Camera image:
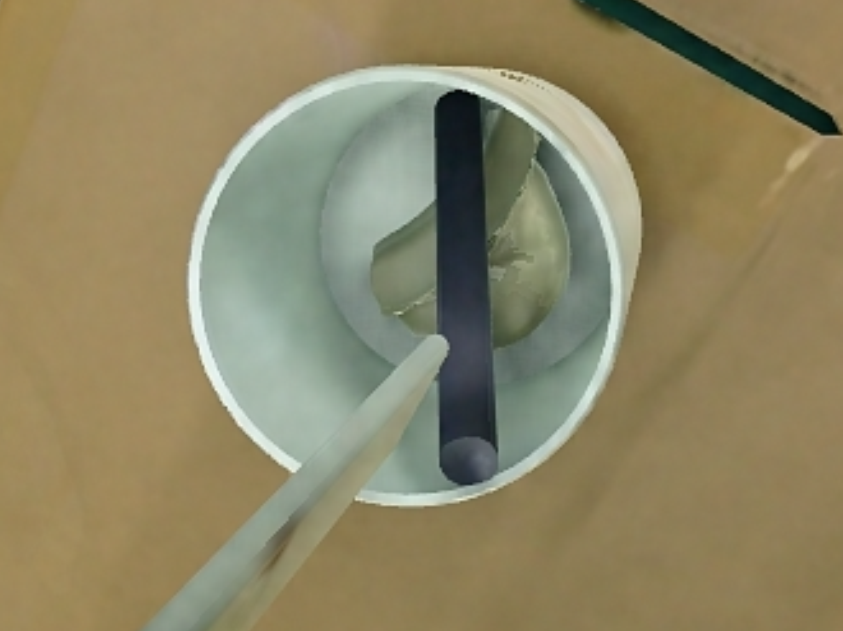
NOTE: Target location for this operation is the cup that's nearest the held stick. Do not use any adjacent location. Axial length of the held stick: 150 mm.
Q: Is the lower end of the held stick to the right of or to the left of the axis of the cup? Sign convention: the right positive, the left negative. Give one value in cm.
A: 1.29

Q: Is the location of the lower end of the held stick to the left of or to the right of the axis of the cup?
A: right

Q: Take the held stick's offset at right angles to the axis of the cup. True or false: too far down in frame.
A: True

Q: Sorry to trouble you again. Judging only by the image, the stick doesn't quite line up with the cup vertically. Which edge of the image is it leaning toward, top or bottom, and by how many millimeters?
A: Bottom, 5.8 mm
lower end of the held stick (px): (409, 394)
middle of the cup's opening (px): (393, 298)
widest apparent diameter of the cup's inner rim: 422 px
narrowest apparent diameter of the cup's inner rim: 412 px
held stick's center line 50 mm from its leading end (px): (311, 506)
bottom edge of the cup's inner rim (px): (387, 499)
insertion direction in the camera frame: [0.30, -0.32, 0.90]
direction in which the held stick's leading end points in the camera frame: [0.31, -0.33, 0.89]
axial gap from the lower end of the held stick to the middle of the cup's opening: 4.42 cm
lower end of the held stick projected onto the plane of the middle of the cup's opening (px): (461, 333)
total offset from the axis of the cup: 1.41 cm
